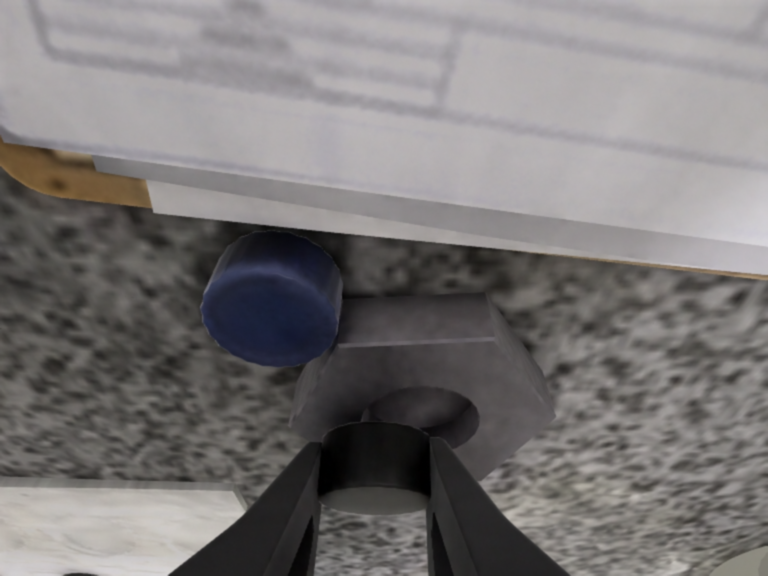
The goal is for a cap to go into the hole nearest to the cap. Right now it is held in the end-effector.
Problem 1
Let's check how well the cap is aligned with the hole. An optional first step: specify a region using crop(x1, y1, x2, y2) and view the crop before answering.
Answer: crop(210, 246, 540, 576)
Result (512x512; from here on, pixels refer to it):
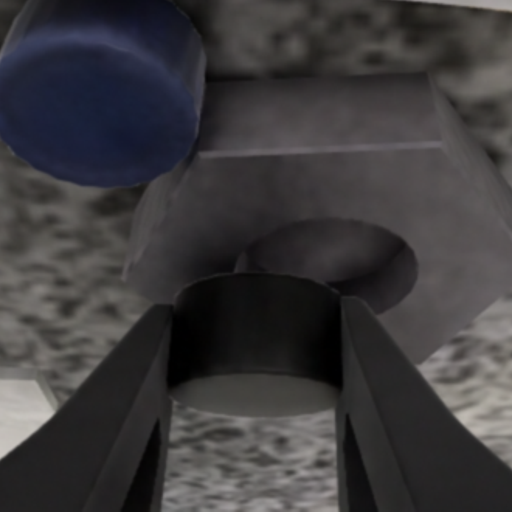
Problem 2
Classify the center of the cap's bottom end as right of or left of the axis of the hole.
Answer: left
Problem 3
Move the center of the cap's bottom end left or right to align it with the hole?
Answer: right
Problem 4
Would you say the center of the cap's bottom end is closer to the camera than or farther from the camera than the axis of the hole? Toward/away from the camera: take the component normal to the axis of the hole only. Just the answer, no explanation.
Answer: farther
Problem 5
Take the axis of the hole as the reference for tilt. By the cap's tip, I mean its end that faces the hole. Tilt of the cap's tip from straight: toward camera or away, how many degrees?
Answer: Toward, 13°
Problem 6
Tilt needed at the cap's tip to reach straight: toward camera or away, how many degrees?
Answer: Away, 13°
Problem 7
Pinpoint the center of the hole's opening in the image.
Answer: (326, 275)
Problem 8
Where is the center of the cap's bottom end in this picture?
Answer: (259, 302)
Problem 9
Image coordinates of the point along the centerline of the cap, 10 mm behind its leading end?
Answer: (257, 374)
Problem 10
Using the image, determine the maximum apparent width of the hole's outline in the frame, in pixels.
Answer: 185
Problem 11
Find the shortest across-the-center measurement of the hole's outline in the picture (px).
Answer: 108
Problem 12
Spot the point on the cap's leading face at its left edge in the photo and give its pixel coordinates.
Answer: (172, 301)
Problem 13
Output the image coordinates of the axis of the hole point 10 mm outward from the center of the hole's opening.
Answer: (328, 338)
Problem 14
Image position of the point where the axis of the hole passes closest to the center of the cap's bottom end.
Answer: (327, 296)
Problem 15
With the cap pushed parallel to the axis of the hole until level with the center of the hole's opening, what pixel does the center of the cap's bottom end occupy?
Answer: (260, 281)
